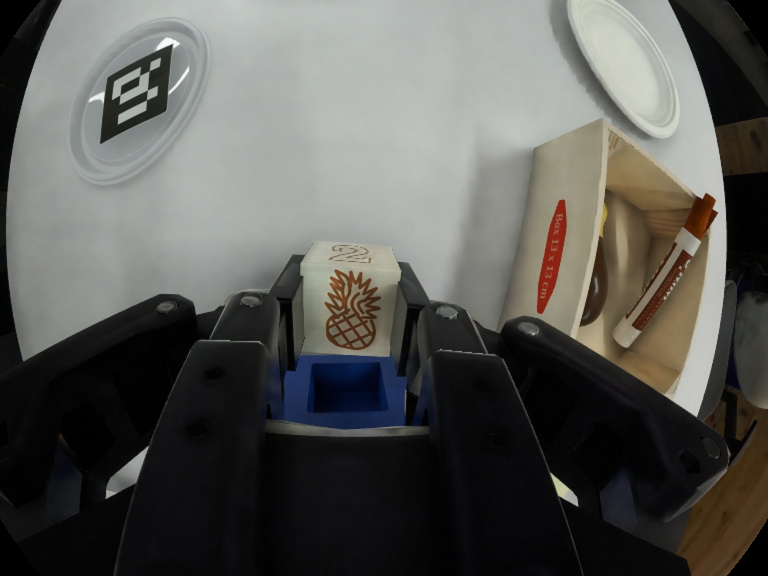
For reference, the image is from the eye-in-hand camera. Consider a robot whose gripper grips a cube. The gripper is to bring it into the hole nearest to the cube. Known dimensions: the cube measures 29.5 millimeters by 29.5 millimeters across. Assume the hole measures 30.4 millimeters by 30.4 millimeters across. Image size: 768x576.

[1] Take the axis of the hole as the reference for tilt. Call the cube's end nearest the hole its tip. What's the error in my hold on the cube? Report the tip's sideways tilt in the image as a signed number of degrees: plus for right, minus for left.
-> -4°
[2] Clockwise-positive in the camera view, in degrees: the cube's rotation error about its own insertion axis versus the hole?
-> 3°
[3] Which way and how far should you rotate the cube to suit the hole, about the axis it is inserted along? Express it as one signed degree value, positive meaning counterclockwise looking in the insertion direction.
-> +3°
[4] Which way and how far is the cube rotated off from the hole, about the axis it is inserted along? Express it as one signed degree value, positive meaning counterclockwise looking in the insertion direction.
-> -3°
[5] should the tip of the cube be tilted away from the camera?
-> yes
